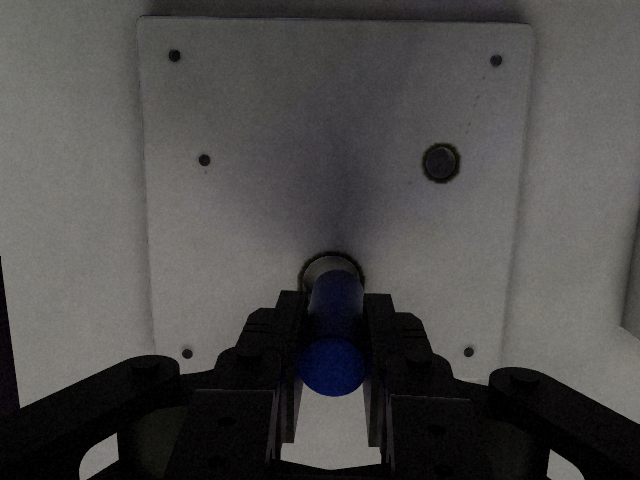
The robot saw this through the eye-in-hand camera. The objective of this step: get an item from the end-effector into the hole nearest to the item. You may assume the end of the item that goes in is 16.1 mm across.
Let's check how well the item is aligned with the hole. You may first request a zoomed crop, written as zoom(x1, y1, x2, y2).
zoom(220, 200, 420, 400)
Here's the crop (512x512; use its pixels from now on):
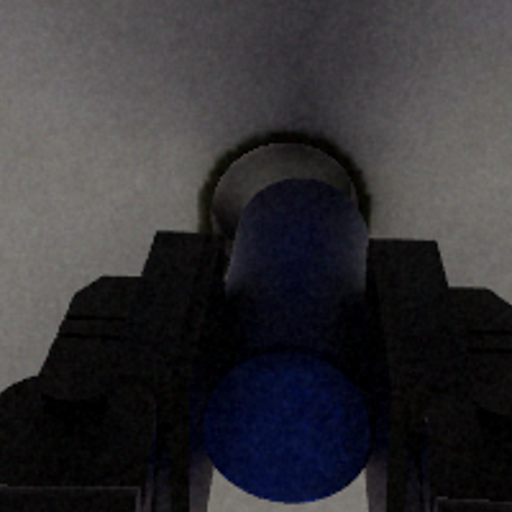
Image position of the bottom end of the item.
[302, 239]
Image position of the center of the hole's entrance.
[284, 214]
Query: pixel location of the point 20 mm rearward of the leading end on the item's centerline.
[297, 303]
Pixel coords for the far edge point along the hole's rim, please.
[297, 282]
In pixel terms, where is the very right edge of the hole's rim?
[358, 200]
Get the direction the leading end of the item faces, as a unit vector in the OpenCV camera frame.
[0.05, -0.25, 0.97]
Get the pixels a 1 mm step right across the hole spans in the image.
8.3
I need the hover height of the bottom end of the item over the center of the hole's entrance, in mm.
3.4 mm
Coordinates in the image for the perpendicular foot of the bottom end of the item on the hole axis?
[286, 223]
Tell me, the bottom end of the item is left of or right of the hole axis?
Right
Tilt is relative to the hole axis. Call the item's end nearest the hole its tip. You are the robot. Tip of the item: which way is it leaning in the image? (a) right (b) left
a
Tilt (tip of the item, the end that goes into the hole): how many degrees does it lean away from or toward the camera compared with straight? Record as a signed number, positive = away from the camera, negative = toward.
2°
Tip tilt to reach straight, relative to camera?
2° toward the camera.
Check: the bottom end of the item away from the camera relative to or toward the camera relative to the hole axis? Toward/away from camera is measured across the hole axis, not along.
Away
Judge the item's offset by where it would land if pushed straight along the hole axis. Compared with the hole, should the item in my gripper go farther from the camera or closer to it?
It should go closer to the camera.
